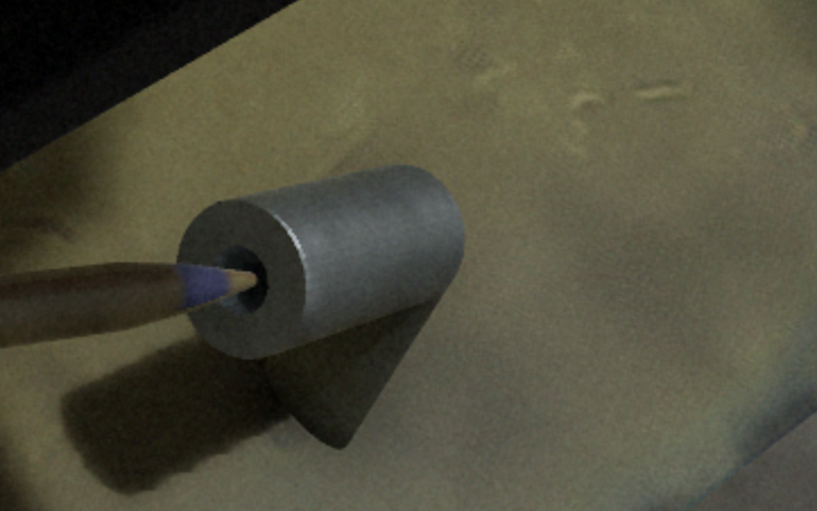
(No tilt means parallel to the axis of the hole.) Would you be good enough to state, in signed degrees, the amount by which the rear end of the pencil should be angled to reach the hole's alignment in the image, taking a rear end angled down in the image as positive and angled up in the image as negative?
+6°
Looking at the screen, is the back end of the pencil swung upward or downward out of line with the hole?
upward
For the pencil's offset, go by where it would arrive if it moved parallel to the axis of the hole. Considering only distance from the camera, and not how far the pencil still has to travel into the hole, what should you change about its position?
Move it farther from the camera
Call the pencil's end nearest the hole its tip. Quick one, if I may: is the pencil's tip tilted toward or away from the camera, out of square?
Toward
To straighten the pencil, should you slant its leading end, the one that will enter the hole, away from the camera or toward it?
away
